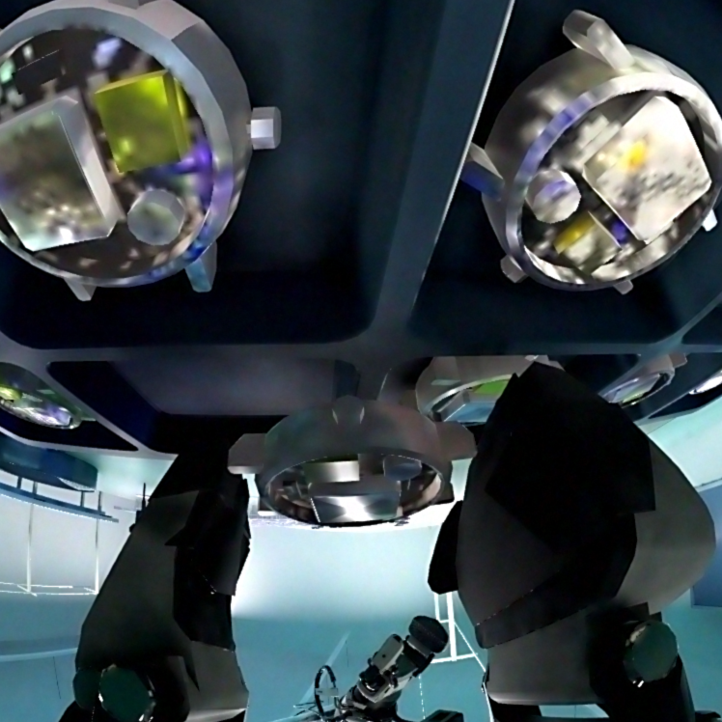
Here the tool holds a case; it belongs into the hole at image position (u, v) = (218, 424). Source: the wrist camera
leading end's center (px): (352, 452)
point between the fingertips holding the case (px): (351, 440)
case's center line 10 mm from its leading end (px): (355, 498)
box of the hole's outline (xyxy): [36, 358, 362, 455]
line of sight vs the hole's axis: 72°
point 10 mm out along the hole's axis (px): (215, 466)
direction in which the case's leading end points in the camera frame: [-0.06, -0.69, 0.72]
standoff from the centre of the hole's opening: 9.4 mm
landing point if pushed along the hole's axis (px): (349, 409)
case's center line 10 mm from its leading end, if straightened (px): (355, 502)

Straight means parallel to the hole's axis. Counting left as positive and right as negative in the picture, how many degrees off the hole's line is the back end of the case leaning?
4°

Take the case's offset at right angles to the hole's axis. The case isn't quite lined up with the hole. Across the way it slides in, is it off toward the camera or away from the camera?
toward

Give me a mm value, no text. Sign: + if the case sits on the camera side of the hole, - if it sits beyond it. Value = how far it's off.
13.2

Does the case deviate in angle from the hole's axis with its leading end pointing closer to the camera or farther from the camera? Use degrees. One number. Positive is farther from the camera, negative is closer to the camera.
+17

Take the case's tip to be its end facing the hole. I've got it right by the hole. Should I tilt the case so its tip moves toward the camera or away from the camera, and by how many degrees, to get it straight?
Tip toward the camera, 17°
